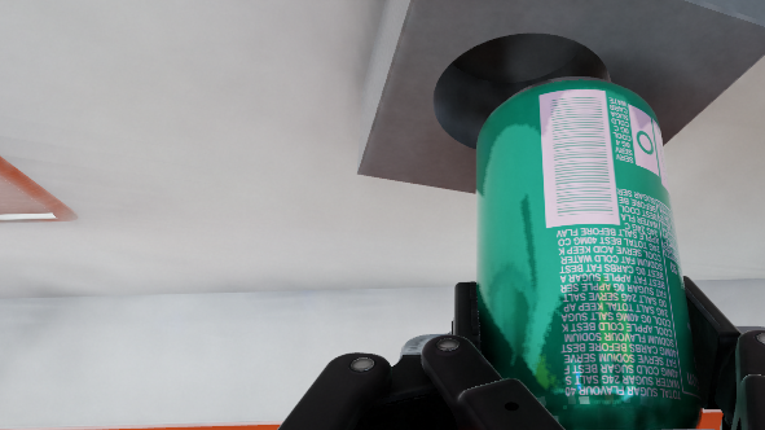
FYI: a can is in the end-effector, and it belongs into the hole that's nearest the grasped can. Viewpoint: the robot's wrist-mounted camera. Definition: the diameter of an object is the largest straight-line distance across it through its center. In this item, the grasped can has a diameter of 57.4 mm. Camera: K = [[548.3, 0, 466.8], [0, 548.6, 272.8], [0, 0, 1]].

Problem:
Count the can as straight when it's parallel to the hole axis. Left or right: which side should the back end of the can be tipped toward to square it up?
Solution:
Right
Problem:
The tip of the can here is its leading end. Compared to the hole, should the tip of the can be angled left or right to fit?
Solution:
Left.
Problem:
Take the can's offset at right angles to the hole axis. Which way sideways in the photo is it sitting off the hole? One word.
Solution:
right
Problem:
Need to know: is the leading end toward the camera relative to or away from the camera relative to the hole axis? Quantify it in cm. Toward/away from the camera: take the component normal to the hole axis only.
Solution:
away, 0.33 cm
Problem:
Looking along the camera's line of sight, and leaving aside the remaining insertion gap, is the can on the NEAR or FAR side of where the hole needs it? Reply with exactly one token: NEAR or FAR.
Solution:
FAR
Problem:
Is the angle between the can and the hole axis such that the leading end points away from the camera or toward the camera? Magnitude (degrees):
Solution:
toward, 0.4 deg
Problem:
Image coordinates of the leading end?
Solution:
(564, 126)
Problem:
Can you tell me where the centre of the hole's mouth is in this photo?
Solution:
(520, 102)
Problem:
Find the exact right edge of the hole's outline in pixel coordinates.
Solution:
(610, 89)
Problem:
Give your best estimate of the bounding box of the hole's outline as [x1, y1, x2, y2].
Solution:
[433, 33, 610, 154]
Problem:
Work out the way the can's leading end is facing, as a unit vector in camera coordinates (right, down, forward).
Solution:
[0.01, -0.92, 0.38]
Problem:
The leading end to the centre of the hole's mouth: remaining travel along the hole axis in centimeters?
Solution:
0.94 cm
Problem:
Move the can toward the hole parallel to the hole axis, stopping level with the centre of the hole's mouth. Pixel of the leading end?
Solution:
(561, 103)
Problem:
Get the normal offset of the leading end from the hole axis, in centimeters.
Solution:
1.36 cm
